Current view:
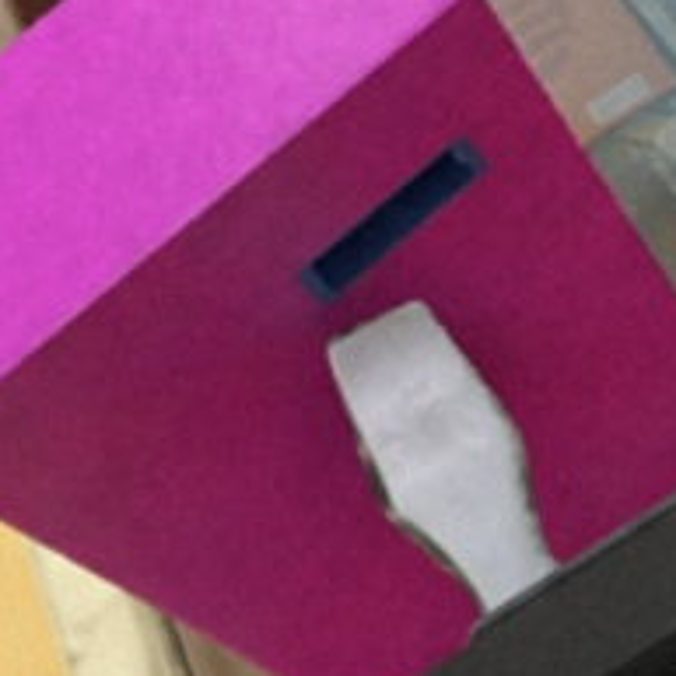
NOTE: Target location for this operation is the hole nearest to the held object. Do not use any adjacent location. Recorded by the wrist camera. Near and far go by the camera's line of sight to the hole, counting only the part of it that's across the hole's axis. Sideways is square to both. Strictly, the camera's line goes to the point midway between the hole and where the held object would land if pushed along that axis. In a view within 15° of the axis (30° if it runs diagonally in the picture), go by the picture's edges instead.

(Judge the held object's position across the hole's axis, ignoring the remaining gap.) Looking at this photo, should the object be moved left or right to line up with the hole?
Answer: It should be moved right.

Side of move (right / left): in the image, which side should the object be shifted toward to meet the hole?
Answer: Right

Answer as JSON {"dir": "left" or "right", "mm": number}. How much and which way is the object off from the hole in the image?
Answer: {"dir": "left", "mm": 7}

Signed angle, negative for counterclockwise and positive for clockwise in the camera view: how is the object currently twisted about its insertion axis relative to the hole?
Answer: 6°

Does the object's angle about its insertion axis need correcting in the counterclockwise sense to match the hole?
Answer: Yes.

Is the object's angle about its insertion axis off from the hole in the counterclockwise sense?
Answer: No.

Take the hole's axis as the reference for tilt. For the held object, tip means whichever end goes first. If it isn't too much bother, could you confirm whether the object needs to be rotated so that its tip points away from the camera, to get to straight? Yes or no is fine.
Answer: Yes

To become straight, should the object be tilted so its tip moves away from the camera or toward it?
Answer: It should be tilted so its tip moves away from the camera.

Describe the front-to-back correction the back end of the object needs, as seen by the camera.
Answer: Leaning toward the camera

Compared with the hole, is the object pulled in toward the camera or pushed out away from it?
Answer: Pushed out
